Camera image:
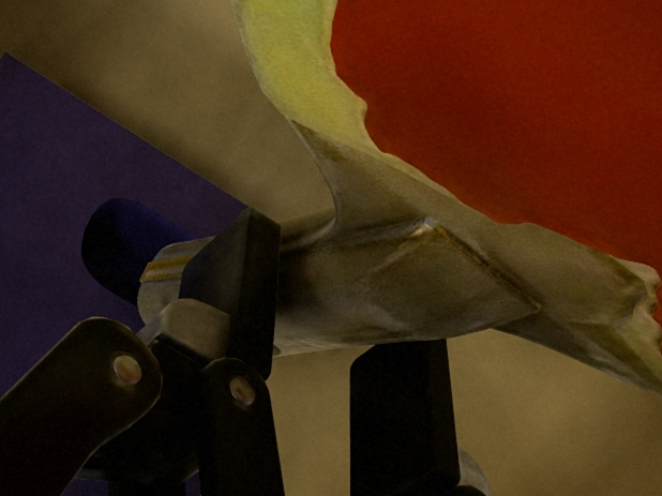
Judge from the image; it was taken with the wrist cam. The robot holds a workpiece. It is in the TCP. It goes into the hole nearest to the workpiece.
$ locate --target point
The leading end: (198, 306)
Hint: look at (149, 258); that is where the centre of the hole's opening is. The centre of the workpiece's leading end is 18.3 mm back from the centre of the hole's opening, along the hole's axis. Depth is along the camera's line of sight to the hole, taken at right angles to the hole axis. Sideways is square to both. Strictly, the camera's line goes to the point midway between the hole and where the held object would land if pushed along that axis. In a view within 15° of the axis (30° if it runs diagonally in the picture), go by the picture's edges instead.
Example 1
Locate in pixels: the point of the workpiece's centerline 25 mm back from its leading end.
(251, 297)

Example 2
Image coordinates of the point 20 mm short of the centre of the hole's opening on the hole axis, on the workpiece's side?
(185, 229)

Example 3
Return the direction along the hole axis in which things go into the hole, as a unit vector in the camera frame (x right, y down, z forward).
[-0.60, 0.38, 0.70]

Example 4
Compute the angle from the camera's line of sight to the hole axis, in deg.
35

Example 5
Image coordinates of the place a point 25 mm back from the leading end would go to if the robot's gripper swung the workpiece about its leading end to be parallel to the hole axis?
(252, 269)

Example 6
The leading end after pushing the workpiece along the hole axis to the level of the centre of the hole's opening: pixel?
(164, 329)

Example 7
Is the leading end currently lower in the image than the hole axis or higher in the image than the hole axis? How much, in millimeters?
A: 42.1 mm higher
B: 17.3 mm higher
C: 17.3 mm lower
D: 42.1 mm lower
C

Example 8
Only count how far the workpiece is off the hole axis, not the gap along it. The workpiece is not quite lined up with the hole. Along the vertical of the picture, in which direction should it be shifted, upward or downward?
Upward

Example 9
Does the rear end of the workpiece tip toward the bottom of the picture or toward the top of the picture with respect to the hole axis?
down

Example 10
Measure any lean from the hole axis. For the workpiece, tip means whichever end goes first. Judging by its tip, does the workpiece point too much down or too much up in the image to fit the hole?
up

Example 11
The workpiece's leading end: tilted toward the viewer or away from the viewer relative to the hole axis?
away
